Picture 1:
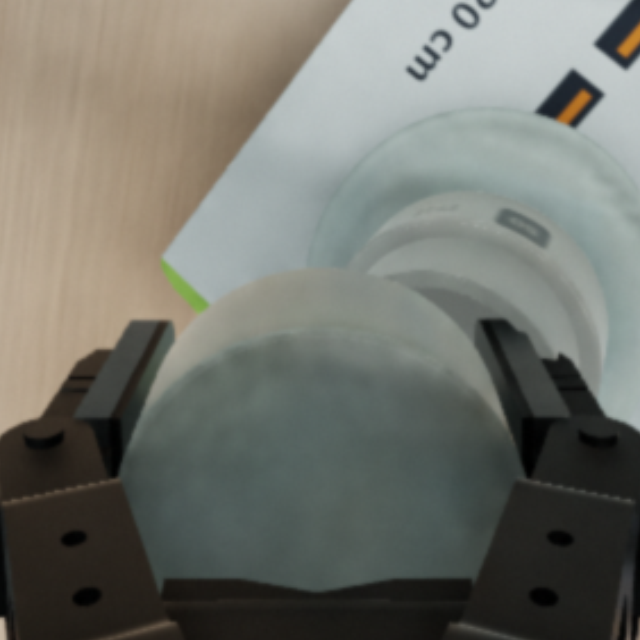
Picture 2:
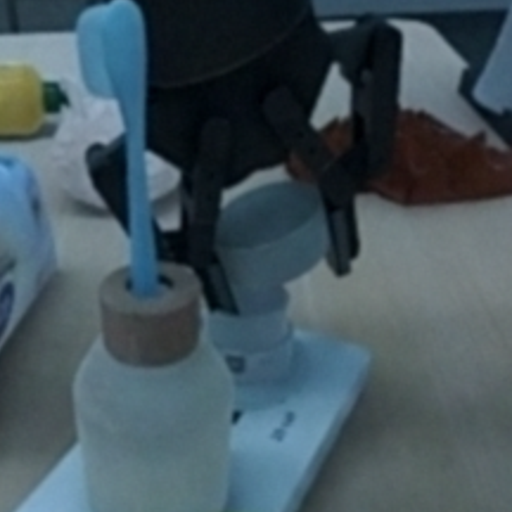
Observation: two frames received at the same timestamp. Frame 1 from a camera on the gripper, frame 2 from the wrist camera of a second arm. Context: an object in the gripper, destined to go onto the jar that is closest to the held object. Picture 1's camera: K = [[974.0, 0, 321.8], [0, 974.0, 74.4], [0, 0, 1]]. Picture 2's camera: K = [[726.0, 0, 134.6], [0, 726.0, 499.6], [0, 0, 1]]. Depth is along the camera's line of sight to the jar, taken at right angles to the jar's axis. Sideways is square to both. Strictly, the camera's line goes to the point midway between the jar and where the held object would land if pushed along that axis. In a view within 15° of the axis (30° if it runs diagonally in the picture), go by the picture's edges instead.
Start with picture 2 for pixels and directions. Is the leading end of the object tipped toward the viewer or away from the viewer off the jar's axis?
away
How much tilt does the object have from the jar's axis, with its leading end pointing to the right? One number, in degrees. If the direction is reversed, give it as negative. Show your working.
Leading end at [274, 254]
20 mm back along its center line: [265, 218]
If it were straight, that would be at [278, 215]
The difference has a component of 12.9 px to the left
At about 2.13 px/mm, that's 12.9 / 2.13 = 6.1 mm
Its back end leans asin(6.1 / 20) = 18° that way, so its leading end points to the right
So: 18
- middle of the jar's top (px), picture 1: [434, 397]
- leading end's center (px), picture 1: [323, 438]
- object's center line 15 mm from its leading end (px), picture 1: [322, 495]
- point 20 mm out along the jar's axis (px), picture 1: [404, 458]
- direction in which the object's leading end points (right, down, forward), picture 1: [0.01, -0.14, 0.99]
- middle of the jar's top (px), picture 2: [247, 295]
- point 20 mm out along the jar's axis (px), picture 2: [249, 259]
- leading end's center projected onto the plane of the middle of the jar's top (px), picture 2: [270, 295]
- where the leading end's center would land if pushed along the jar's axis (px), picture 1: [367, 373]
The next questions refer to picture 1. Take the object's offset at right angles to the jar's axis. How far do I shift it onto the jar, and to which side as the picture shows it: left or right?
11.5 mm to the right
